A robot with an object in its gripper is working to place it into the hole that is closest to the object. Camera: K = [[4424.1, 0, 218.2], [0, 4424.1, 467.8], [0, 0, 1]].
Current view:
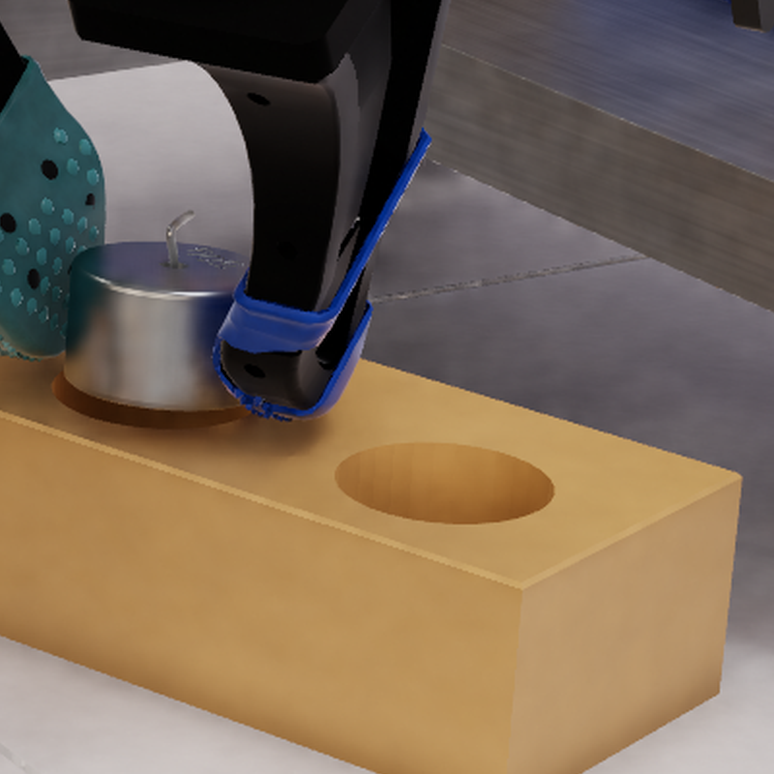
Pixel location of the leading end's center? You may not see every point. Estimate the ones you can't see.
(165, 384)
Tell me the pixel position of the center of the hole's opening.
(157, 391)
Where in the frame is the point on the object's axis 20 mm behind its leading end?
(177, 222)
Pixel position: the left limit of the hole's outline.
(51, 385)
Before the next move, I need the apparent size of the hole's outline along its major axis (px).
210 px
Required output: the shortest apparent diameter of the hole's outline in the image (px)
73 px
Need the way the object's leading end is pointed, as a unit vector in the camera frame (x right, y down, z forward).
[-0.08, 0.96, 0.28]
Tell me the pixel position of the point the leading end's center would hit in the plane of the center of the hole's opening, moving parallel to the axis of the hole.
(164, 402)
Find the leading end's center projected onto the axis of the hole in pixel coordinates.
(158, 373)
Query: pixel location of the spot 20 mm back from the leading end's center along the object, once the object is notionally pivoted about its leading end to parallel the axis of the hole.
(173, 226)
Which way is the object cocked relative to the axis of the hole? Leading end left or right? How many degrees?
Left, 1.3 deg
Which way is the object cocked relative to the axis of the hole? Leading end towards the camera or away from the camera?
Towards
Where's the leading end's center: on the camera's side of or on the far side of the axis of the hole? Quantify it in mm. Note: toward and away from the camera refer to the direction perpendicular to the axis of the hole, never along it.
Camera's side, 3.7 mm
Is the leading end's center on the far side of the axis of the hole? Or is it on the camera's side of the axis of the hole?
Camera's side
